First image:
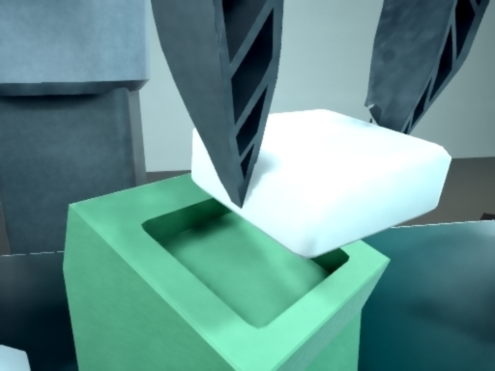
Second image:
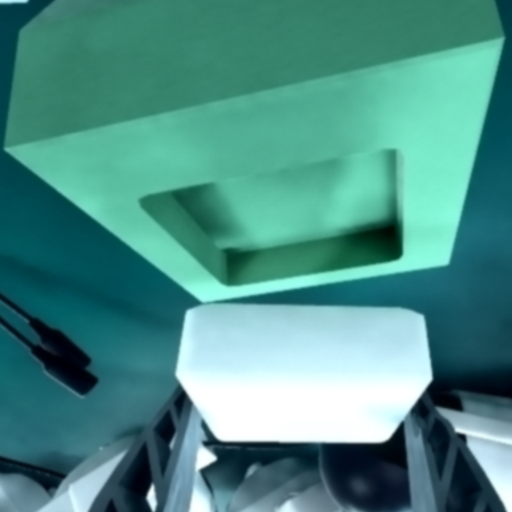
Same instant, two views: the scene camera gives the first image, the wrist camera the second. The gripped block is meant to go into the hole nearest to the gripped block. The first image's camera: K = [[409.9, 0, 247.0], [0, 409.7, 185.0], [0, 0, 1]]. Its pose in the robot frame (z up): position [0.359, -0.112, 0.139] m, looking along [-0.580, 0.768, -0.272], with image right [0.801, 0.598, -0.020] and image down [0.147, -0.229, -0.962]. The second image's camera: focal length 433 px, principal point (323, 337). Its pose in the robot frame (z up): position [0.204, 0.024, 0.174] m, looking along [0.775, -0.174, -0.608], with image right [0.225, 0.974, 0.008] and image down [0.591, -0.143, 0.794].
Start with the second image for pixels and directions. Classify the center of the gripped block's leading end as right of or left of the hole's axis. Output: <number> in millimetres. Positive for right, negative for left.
+1.2
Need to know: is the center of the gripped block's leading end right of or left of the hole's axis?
right
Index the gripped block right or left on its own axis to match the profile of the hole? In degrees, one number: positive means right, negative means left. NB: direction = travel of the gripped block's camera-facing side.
-13.6
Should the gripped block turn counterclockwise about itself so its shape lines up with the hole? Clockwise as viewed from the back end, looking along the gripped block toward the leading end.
yes
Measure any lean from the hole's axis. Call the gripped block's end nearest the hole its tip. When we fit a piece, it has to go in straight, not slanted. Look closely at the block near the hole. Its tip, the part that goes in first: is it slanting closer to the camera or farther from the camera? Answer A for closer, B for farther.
B
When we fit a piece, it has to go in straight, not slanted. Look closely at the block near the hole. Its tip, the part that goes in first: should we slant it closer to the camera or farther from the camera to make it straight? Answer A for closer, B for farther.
A
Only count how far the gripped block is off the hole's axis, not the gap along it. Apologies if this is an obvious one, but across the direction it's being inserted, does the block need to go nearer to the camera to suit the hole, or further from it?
nearer
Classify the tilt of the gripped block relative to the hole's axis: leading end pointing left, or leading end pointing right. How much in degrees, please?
right, 5.0 degrees
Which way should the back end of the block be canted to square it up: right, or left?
It should be canted right.
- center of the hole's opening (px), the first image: (252, 241)
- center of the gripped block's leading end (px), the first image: (311, 199)
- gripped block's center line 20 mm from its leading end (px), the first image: (321, 137)
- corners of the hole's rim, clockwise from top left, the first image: (136, 223), (248, 185), (352, 257), (257, 332)
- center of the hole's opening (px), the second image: (291, 234)
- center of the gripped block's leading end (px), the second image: (305, 348)
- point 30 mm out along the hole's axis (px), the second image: (300, 339)
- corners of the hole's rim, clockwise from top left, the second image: (130, 198), (403, 144), (402, 260), (225, 288)
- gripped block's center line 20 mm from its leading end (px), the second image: (304, 415)
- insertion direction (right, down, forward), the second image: [-0.09, -0.96, 0.28]
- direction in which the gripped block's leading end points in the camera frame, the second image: [-0.01, -0.88, 0.47]
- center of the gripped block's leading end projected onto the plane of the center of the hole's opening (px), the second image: (297, 259)
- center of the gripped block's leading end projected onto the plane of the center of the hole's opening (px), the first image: (281, 268)
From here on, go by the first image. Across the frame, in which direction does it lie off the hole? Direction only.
right
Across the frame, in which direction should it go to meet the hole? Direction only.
left
